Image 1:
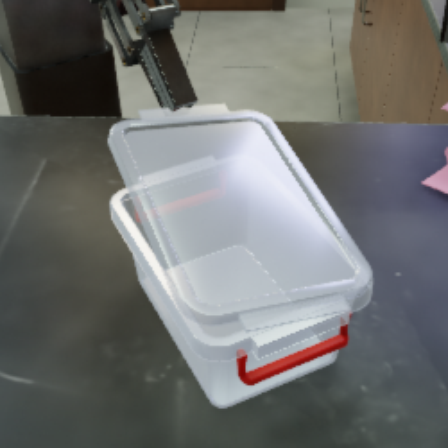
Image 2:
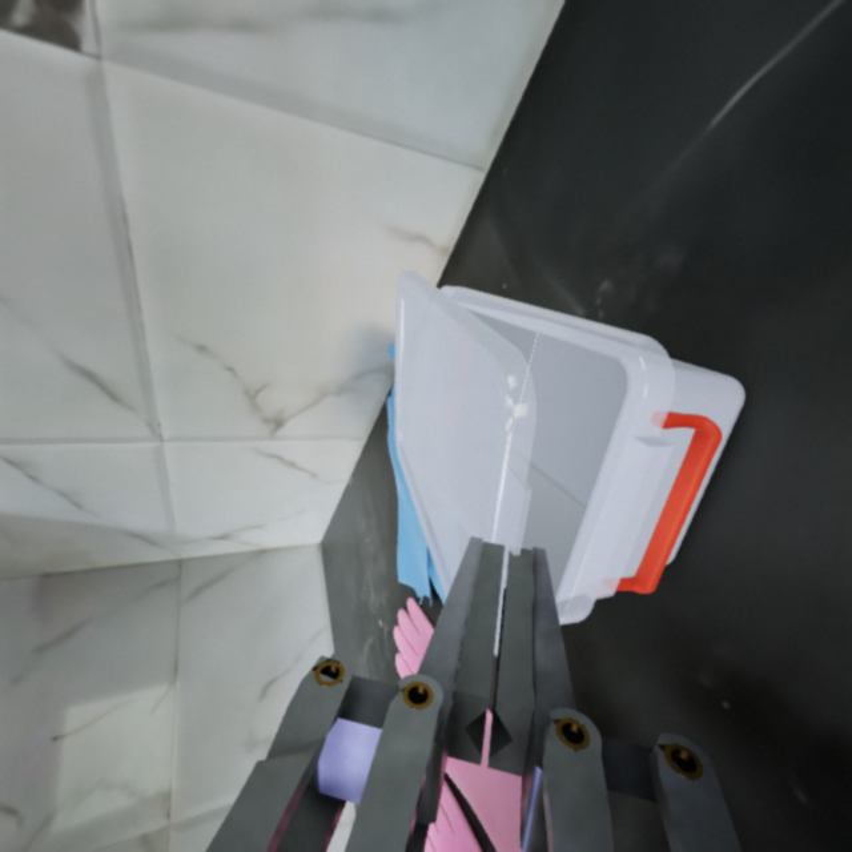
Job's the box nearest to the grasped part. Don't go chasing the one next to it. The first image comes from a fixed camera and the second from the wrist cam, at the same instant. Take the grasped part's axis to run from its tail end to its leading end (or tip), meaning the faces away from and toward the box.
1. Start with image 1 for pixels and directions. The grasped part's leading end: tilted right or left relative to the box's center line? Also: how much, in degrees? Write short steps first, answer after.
Leading end at (231, 205)
10 mm back along its center line: (234, 195)
If it were straight, that would be at (231, 194)
The difference has a component of 3.0 px right
At about 1.37 px/mm, that's 3.0 / 1.37 = 2.2 mm
Its tail end leans asin(2.2 / 10) = 13° that way, so its leading end points left
So: 13° left
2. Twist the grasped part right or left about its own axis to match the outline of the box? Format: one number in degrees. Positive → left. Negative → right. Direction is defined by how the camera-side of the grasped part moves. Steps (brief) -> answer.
Across its leading end, its midline runs from (139, 217) to (315, 194)
Matched to the box, that would run from (141, 223) to (311, 189)
So it's rolled about 4° left
So: -4
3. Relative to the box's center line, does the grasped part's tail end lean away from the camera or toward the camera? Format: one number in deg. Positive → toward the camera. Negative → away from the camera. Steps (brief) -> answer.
Leading end at (231, 205)
10 mm back along its center line: (234, 195)
If it were straight, that would be at (231, 194)
The difference has a component of 0.7 px toward the camera
At about 0.83 px/mm, that's 0.7 / 0.83 = 0.8 mm
Its tail end leans asin(0.8 / 10) = 5° that way, so its leading end points away from the camera
So: 5
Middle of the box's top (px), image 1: (231, 235)
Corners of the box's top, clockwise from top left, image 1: (99, 187), (245, 144), (393, 293), (210, 366)
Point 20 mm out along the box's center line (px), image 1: (231, 214)
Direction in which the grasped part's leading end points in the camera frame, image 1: [-0.17, 0.65, 0.74]
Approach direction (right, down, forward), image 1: [0.05, 0.72, 0.69]
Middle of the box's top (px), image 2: (480, 424)
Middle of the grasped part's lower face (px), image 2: (441, 427)
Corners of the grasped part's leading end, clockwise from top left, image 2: (408, 265), (546, 369), (491, 678), (404, 447)
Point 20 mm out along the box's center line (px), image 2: (451, 424)
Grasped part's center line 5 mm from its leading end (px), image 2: (432, 428)
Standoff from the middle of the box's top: 26.9 mm
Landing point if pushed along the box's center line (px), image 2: (481, 427)
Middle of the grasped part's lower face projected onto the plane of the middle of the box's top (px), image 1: (231, 233)
